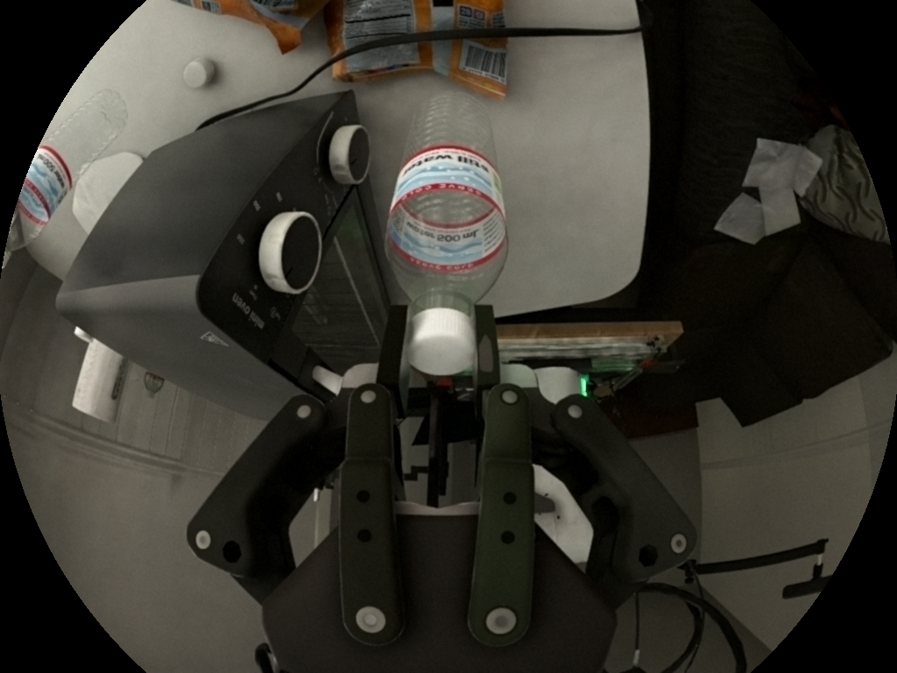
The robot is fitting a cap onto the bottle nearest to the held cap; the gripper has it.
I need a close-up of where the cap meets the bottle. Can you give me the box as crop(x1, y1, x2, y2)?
crop(360, 230, 520, 390)
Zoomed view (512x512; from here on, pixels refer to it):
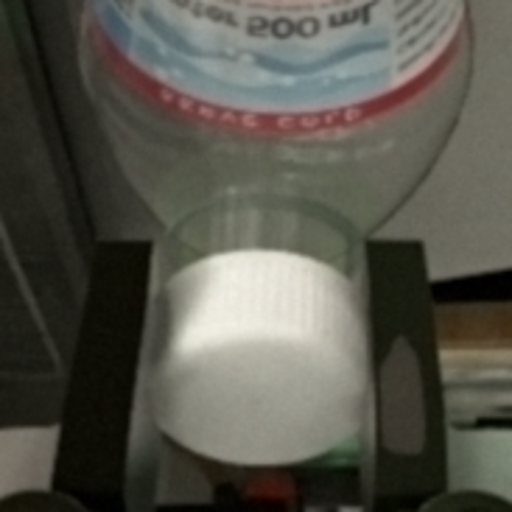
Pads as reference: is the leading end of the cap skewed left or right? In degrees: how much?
0°
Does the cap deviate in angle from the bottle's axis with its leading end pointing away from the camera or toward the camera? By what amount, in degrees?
away, 15°
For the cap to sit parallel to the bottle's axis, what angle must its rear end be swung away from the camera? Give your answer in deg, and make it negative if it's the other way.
15
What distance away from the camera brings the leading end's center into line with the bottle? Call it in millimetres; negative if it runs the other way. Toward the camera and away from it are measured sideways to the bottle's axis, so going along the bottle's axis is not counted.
11.4
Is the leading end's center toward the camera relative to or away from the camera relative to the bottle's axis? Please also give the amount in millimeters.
toward, 11.4 mm
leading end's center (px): [260, 330]
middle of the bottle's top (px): [264, 256]
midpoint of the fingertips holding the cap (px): [260, 305]
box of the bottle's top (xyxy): [164, 200, 365, 302]
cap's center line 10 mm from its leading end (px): [258, 397]
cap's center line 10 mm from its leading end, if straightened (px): [256, 407]
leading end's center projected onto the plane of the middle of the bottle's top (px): [266, 211]
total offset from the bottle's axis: 11.4 mm
